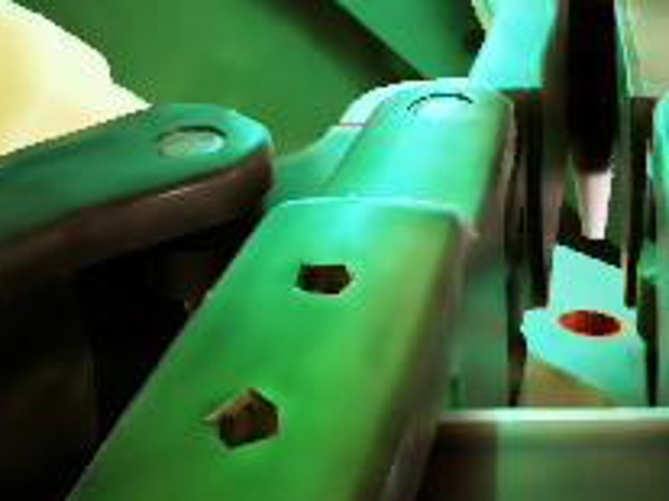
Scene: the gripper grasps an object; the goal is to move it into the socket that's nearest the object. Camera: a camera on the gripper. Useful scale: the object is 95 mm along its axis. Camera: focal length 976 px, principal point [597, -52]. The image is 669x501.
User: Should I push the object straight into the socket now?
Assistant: Not yet. Swing the object's tail end 3° to the right, pivoting on its leading end. Then slide it straight in.
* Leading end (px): [593, 237]
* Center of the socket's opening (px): [589, 322]
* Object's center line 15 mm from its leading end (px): [591, 118]
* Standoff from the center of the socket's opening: 0.0108 m
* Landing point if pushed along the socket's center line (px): [590, 323]
